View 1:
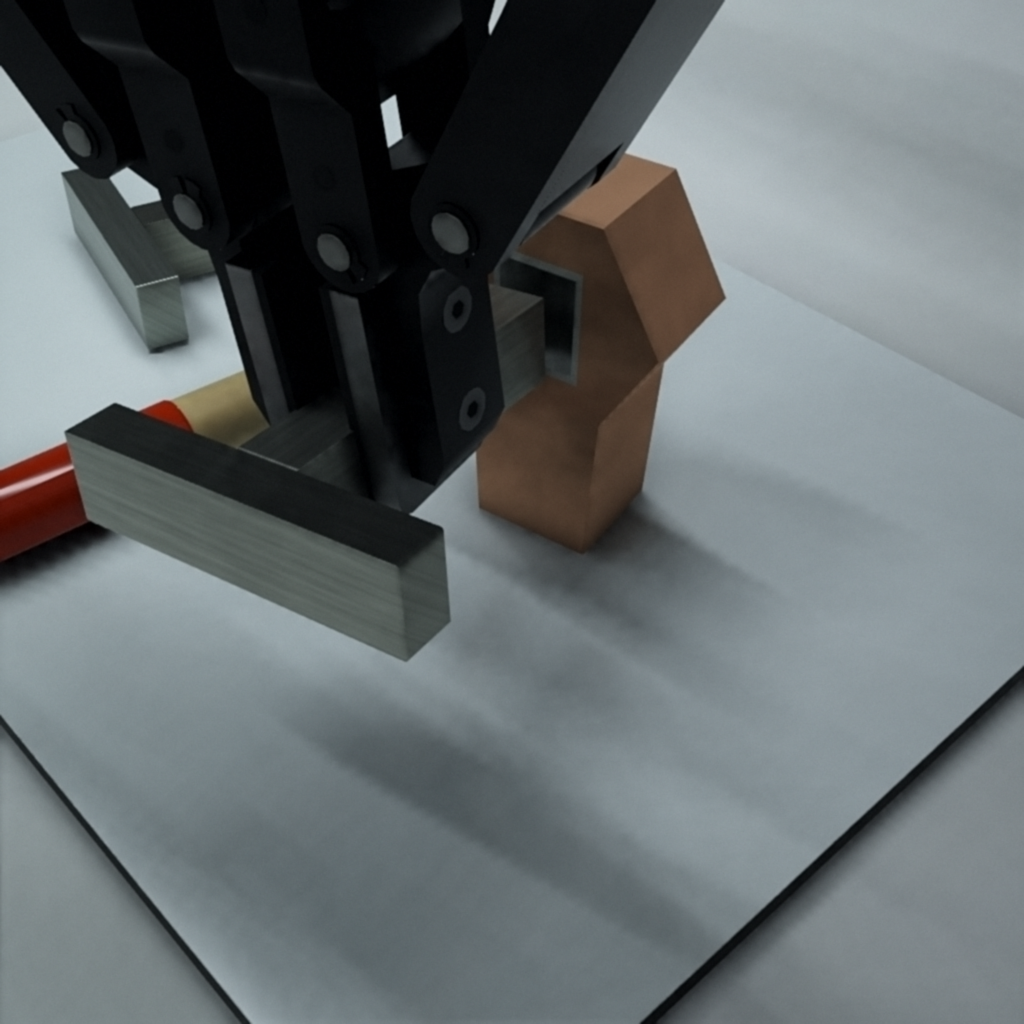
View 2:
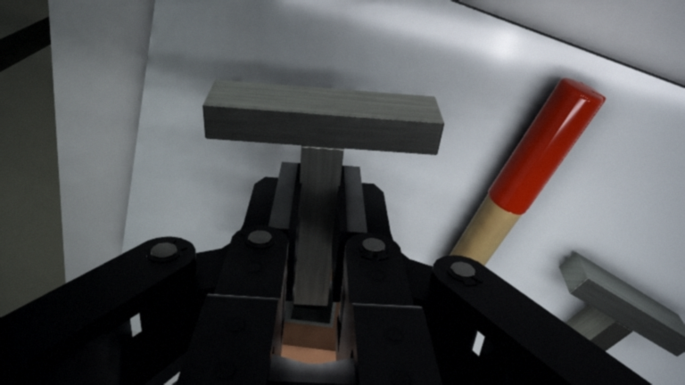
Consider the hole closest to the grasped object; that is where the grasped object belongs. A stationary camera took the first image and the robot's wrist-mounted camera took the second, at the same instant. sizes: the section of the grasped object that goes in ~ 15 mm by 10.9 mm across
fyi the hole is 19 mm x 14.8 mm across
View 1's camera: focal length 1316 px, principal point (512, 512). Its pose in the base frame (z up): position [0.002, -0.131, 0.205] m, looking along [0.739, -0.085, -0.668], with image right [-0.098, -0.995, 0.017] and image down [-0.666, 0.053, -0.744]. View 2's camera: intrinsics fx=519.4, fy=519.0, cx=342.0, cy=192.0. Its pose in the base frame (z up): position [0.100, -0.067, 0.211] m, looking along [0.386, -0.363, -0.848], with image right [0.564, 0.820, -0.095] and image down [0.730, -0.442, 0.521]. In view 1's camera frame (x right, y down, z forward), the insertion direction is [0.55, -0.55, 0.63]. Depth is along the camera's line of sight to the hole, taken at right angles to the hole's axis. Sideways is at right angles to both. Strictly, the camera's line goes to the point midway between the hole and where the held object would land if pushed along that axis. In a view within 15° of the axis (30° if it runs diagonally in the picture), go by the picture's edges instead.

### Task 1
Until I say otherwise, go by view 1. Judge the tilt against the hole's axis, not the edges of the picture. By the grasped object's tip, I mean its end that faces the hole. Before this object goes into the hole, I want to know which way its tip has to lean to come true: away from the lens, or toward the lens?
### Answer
Toward the lens
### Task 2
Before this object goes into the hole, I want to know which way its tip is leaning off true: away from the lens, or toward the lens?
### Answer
Away from the lens
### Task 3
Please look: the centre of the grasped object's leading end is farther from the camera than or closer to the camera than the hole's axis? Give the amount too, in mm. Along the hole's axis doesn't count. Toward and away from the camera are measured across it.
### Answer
0.2 mm closer
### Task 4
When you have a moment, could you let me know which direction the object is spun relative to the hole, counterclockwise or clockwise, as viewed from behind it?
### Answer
Counterclockwise
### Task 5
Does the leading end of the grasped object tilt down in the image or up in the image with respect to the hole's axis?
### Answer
down
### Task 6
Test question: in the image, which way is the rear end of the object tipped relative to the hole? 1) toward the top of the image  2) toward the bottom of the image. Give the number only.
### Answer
1
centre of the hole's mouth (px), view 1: (535, 316)
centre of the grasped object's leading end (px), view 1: (518, 330)
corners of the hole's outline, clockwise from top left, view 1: (500, 254), (575, 281), (570, 376), (499, 348)
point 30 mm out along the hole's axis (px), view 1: (431, 405)
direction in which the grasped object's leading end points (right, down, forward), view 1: [0.56, -0.49, 0.67]
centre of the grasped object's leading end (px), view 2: (311, 288)
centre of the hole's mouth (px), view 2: (311, 300)
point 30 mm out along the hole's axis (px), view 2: (315, 228)
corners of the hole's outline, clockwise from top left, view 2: (294, 279), (335, 284), (329, 323), (284, 318)
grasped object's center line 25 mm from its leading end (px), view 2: (315, 231)
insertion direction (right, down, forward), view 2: [-0.08, 0.85, 0.53]
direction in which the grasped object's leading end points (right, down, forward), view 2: [-0.09, 0.80, 0.59]
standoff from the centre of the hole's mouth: 5.6 mm
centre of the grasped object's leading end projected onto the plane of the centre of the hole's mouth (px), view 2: (310, 300)
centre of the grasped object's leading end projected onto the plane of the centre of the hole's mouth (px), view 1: (536, 315)
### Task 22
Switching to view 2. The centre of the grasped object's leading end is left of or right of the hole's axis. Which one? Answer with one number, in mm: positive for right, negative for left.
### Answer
-0.1
